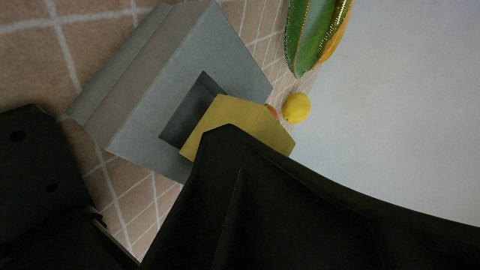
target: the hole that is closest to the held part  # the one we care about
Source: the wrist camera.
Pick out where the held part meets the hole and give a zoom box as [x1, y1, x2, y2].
[80, 10, 290, 220]
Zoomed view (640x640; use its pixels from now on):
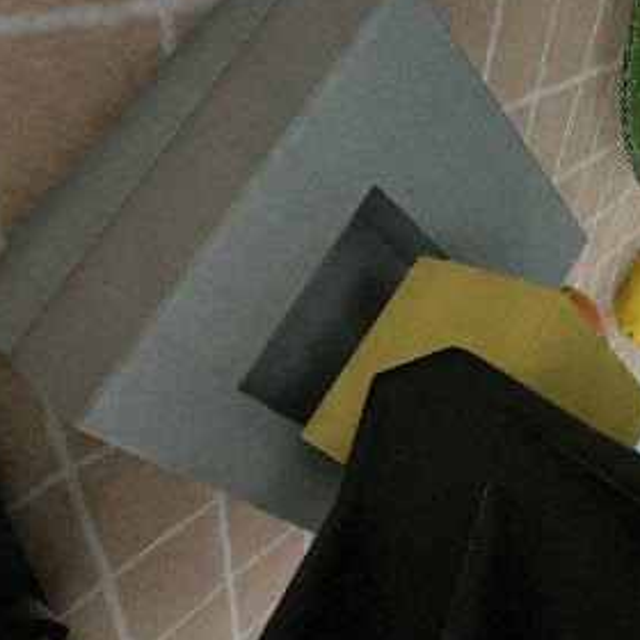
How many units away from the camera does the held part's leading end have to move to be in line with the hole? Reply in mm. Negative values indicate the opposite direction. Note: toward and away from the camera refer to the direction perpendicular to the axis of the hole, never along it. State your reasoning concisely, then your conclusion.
Leading end at (423, 389), hole at (387, 345)
Gap along the axis ≈ 5.2 mm
Pushed straight in, it lands at (405, 381)
Its miss has a component of 31.4 px away from the camera
Scale that way ≈ 4.26 px/mm
Offset = 31.4 / 4.26 = 7.4 mm
Answer: -7.4
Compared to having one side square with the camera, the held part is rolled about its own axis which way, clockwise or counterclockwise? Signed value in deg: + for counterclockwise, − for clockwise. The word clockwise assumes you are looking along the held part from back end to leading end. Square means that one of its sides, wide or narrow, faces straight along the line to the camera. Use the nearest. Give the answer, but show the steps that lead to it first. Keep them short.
Across its leading end, its midline runs from (369, 476) to (475, 307)
Square to the camera, that would run from (382, 481) to (464, 299)
So it's rolled about 11° clockwise
Answer: -11
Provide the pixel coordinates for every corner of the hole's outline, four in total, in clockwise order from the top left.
(377, 179), (500, 312), (395, 483), (234, 388)
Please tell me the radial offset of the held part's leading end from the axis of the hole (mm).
8.8
